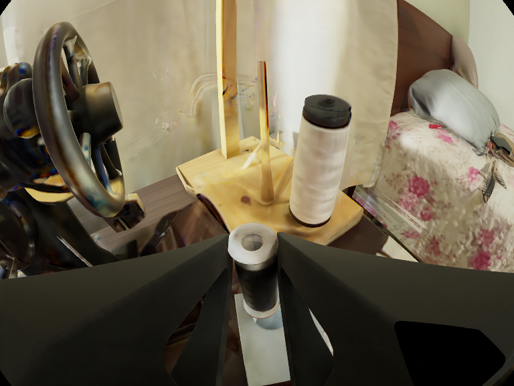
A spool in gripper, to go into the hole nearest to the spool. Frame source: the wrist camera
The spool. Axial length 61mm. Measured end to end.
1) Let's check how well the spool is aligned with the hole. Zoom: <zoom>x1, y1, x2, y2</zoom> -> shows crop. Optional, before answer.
<zoom>200, 240, 330, 370</zoom>
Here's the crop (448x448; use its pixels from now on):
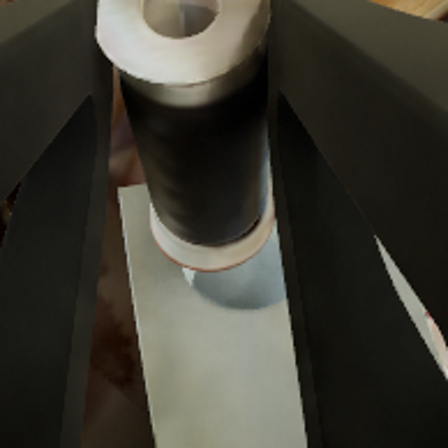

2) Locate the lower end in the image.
(211, 219)

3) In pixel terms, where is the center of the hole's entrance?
(246, 251)

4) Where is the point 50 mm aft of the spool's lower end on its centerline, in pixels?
(184, 67)

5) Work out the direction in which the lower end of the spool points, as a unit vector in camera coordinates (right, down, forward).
[0.08, 0.76, 0.65]

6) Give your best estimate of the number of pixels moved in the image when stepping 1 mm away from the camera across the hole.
5.0

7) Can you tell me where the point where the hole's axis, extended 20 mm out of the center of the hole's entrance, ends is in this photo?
(244, 214)

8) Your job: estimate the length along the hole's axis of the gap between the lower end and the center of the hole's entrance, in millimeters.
13.9 mm

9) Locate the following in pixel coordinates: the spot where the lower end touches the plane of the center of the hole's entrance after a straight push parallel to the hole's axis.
(216, 244)

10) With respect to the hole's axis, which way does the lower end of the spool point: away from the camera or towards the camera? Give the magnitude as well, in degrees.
0 degrees

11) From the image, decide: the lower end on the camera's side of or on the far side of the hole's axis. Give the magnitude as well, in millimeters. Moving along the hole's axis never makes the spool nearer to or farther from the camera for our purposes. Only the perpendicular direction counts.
far side, 2.1 mm

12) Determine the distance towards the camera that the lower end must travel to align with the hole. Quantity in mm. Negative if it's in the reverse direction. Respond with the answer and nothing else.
+2.1

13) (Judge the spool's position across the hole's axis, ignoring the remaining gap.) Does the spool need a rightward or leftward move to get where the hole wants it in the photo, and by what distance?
Rightward, 5.3 mm

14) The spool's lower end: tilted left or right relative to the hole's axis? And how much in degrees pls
0 degrees

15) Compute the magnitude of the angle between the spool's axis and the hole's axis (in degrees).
0 degrees
